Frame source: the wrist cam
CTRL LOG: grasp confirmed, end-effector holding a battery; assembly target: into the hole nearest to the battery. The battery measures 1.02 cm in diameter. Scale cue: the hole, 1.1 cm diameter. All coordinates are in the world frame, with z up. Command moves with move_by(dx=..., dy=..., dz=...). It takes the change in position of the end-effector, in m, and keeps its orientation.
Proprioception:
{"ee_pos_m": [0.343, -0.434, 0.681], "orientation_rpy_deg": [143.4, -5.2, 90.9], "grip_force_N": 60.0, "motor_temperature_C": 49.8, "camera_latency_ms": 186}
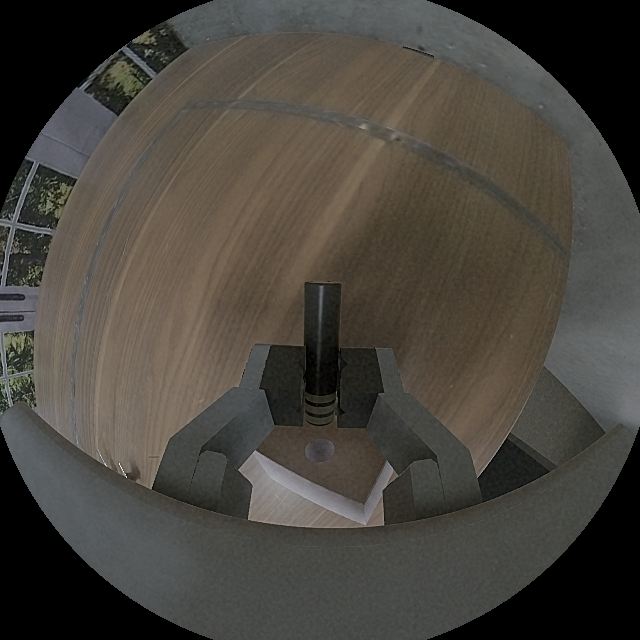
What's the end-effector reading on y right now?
-0.434 m
